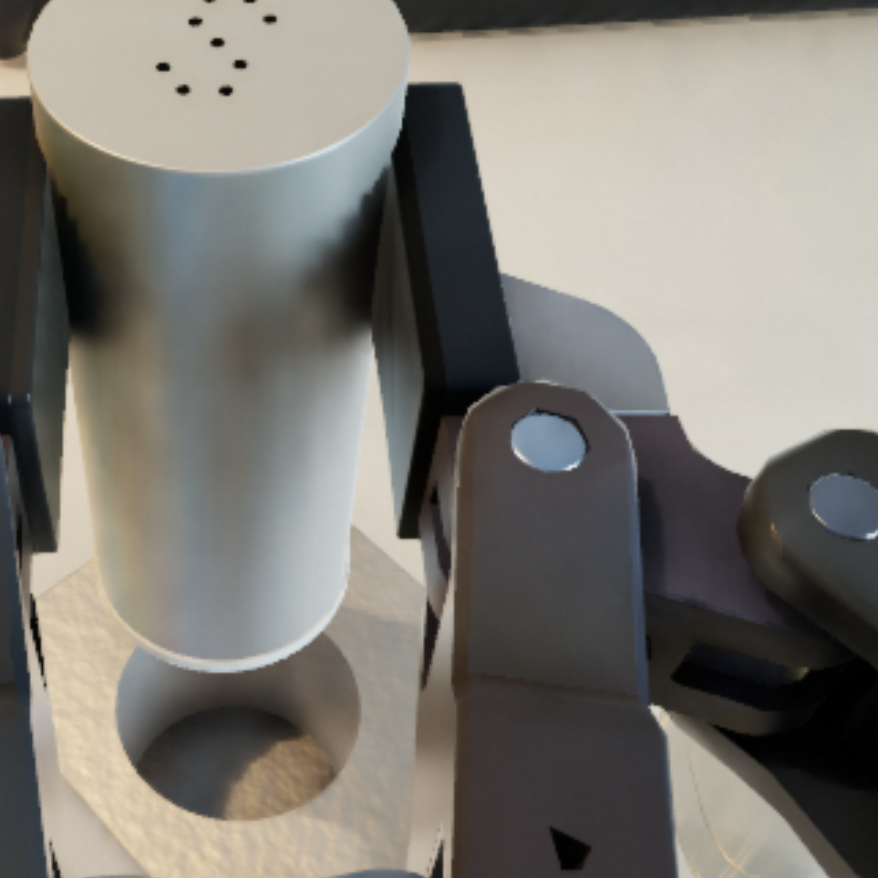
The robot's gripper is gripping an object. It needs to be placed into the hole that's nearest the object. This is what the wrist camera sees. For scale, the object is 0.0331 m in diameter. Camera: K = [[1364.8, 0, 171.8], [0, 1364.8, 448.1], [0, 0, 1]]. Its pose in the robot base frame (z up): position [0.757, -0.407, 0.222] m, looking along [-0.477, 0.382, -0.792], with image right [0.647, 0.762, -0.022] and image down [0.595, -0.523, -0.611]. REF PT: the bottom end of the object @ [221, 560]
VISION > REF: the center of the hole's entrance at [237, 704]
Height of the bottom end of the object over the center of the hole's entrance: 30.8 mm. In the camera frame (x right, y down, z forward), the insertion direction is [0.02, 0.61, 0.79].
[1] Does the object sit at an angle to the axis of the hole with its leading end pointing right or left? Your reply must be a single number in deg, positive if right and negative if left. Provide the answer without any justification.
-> 1
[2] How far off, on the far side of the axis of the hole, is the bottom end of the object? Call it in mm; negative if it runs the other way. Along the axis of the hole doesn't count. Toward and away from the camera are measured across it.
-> 4.9
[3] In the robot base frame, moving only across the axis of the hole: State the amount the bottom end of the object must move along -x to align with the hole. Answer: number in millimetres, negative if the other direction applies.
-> -5.4
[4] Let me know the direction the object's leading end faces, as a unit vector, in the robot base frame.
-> [0.00, 0.01, -1.00]
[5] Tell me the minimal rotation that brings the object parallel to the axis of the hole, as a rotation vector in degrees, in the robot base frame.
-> [-1, 0, 0]
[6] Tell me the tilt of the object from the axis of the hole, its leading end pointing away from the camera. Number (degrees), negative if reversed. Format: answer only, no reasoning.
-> 0
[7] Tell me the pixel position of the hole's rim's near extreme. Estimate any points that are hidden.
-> [235, 822]
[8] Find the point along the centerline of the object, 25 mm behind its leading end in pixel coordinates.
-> [220, 443]
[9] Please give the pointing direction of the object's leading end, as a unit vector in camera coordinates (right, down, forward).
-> [0.03, 0.60, 0.80]
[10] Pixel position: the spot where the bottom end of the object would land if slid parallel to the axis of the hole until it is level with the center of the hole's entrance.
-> [220, 673]
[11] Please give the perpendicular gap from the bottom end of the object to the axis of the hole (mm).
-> 5.6
